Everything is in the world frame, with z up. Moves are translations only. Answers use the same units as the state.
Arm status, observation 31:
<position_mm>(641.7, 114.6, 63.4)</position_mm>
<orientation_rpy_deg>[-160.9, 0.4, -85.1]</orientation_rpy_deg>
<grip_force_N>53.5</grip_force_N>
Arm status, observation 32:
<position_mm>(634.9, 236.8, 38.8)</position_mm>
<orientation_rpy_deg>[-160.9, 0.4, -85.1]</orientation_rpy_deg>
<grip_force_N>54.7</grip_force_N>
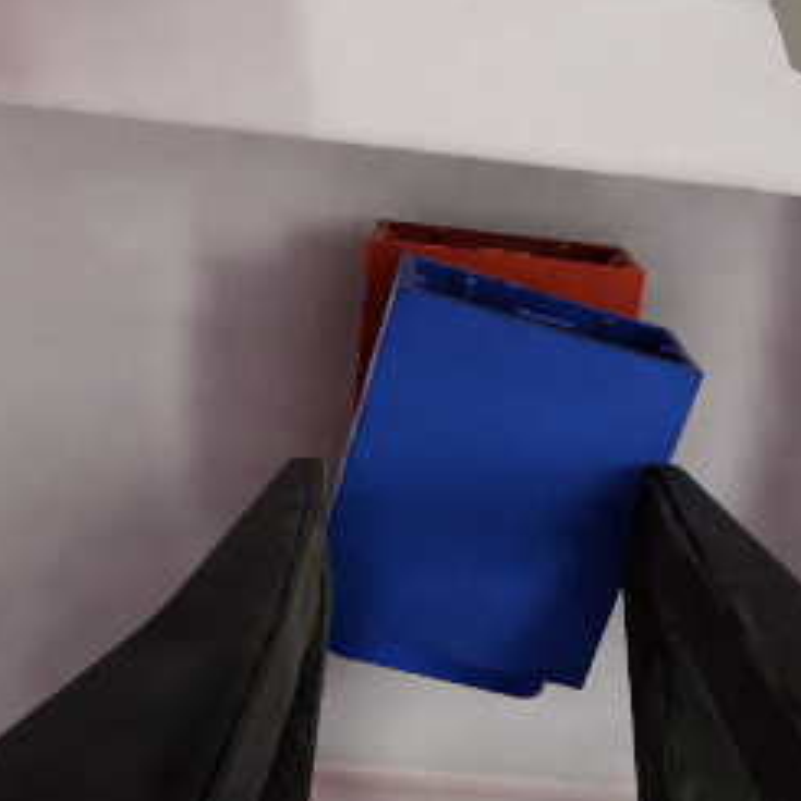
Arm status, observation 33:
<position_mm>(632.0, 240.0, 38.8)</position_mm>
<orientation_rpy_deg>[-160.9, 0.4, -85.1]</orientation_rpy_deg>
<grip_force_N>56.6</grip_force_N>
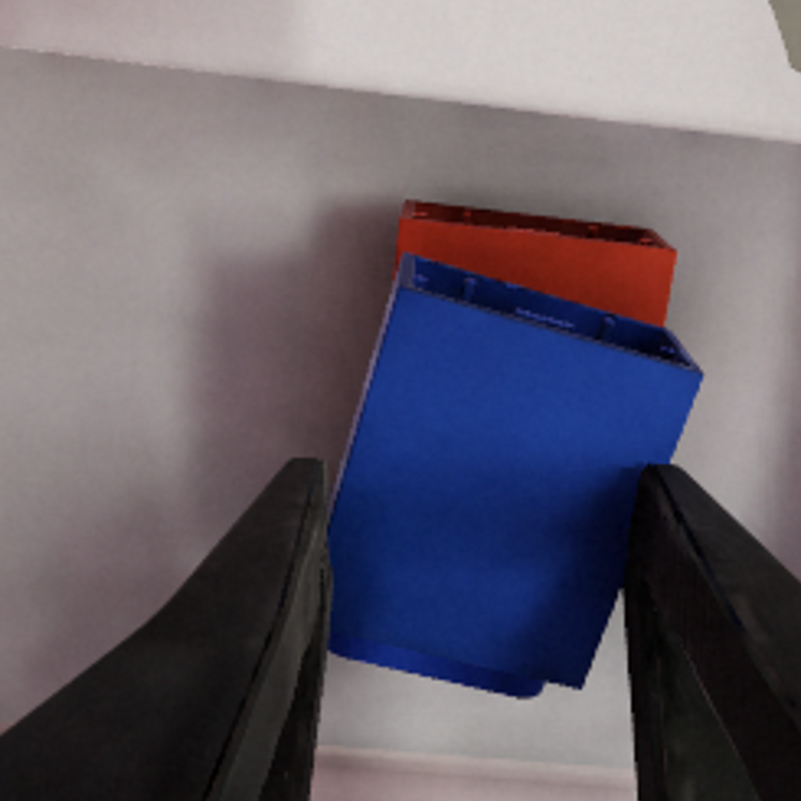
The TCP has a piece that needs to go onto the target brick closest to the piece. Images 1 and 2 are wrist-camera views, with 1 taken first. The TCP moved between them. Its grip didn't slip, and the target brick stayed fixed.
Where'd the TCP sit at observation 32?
(634.9, 236.8, 38.8)
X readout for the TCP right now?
632.0 mm
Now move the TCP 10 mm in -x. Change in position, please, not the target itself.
(-10.0, 0.0, 0.0)
